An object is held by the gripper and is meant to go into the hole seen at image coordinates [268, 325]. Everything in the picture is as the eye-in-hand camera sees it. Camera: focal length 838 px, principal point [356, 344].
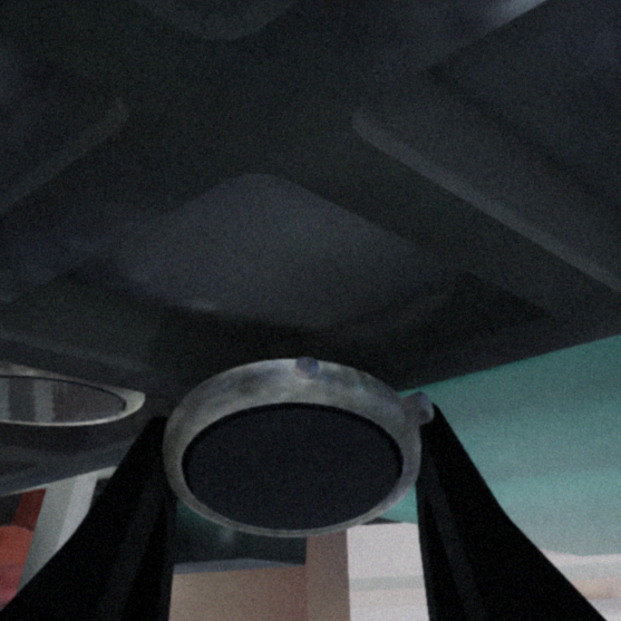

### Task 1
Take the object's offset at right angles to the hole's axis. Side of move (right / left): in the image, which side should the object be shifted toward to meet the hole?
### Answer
Left
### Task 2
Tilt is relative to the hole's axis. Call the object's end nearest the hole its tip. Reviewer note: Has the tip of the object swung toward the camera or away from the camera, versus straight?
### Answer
The tip has swung 24° away from the camera.
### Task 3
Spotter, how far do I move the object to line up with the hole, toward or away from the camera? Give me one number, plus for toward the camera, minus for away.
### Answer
+30 mm
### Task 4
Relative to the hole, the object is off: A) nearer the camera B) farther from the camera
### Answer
B
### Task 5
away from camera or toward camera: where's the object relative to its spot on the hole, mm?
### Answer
away from camera, 30 mm
